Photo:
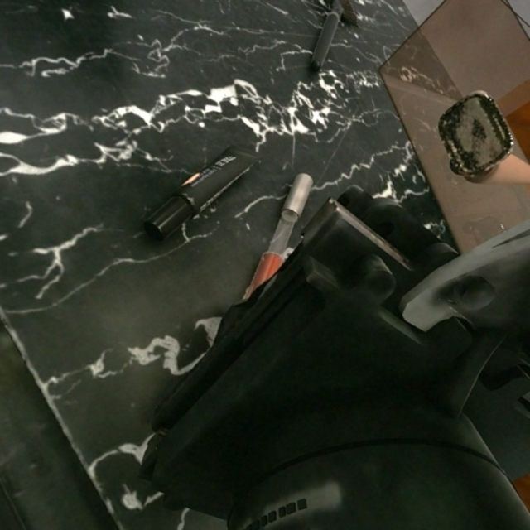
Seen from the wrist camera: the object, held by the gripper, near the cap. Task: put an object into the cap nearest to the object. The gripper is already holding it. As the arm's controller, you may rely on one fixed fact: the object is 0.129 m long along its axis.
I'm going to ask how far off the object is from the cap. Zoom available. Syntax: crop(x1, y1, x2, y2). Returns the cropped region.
crop(230, 180, 330, 280)
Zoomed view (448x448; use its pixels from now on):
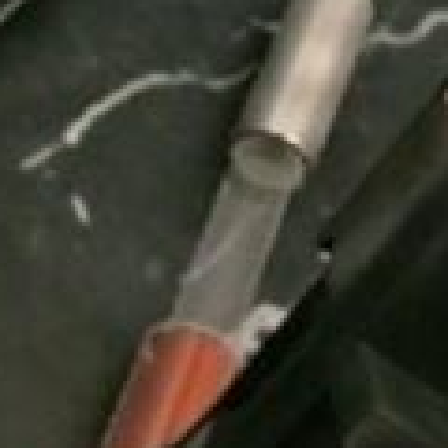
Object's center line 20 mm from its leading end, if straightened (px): (220, 273)
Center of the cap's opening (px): (268, 162)
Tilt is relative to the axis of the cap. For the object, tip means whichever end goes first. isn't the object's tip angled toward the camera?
no
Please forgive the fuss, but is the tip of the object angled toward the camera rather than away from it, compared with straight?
No
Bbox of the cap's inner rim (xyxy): [232, 134, 304, 188]
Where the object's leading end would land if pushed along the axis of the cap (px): (262, 171)
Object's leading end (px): (258, 181)
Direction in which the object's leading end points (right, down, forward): [0.30, -0.77, 0.57]
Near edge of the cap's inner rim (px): (278, 138)
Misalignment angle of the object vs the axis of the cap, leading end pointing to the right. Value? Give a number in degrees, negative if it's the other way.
-1
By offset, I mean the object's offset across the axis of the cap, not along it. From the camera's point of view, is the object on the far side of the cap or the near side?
The far side
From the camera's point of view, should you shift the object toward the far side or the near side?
The near side
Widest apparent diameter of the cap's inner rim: 75 px
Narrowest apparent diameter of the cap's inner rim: 50 px
